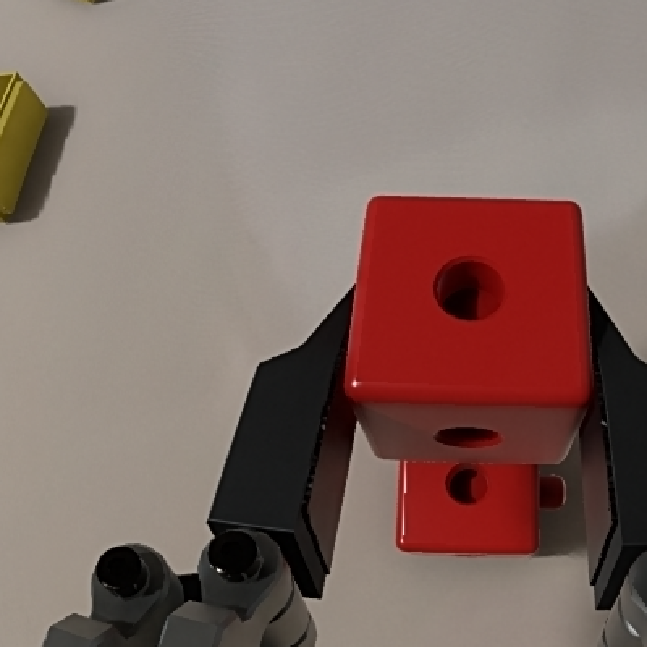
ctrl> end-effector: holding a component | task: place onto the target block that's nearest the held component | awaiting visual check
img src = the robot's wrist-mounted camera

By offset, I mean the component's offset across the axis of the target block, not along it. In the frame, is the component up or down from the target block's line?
It's down from the line in the frame.

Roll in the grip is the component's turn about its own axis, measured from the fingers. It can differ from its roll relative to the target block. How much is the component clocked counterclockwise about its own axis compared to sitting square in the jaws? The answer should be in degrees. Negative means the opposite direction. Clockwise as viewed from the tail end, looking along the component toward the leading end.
1

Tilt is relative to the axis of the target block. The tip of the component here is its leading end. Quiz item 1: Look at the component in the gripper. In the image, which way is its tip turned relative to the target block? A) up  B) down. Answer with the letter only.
B

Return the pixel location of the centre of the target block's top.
(471, 414)

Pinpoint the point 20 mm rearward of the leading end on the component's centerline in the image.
(471, 332)

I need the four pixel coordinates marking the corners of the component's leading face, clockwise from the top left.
(388, 295), (559, 299), (564, 466), (373, 461)

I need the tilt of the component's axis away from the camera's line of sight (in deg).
22

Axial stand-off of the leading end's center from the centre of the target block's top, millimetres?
Hard to tell from nearly end-on: roughly 38 to 57 mm. A look from the side would settle it.

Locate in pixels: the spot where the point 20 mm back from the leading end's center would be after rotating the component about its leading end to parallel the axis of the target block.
(471, 343)

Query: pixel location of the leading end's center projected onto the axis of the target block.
(471, 362)

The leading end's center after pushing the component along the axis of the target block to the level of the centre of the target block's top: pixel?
(471, 426)
